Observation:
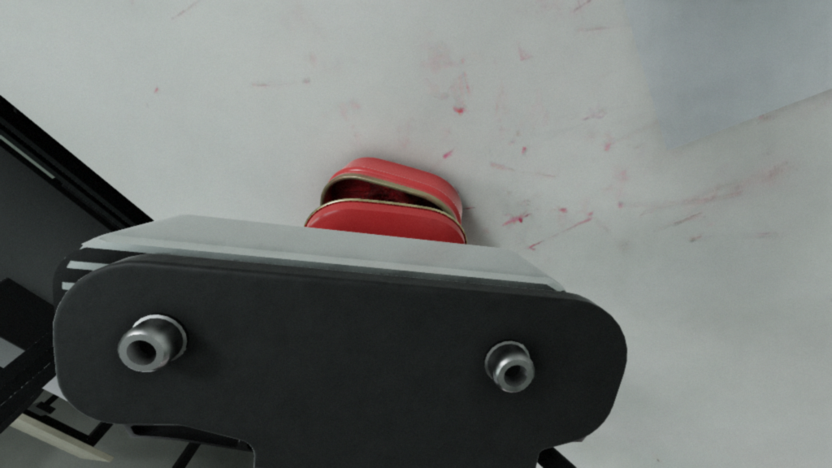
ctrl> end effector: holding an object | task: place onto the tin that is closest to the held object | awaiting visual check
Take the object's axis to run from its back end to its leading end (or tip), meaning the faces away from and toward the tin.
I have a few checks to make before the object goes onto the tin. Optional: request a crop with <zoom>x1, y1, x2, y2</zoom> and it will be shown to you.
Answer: <zoom>200, 138, 530, 468</zoom>
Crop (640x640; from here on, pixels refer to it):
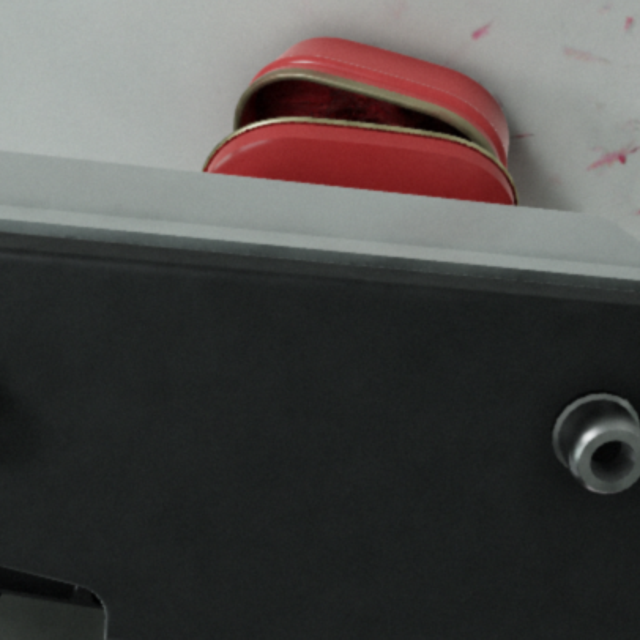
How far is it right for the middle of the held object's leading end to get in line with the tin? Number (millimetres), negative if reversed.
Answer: -5.7
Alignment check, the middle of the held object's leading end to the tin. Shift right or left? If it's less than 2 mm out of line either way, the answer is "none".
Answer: left
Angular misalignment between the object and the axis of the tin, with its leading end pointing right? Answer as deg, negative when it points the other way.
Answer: -15
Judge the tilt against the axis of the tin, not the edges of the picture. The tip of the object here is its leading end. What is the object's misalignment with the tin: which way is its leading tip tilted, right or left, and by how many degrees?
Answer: Left, 15 degrees
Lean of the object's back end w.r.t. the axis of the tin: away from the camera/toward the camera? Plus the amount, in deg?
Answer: toward, 7 degrees
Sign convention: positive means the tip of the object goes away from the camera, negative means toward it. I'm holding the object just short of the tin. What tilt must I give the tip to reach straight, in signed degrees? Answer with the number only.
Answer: -7
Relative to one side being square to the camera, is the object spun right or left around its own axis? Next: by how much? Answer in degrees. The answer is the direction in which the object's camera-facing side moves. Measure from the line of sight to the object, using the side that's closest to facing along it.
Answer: right, 2 degrees
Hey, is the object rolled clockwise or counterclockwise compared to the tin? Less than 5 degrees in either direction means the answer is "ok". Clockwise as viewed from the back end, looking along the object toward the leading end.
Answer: ok
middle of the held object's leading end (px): (348, 304)
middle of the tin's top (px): (350, 256)
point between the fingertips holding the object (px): (356, 240)
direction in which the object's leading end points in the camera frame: [-0.03, -0.63, 0.78]
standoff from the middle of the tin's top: 18.9 mm
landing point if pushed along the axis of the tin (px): (367, 261)
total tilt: 16 degrees
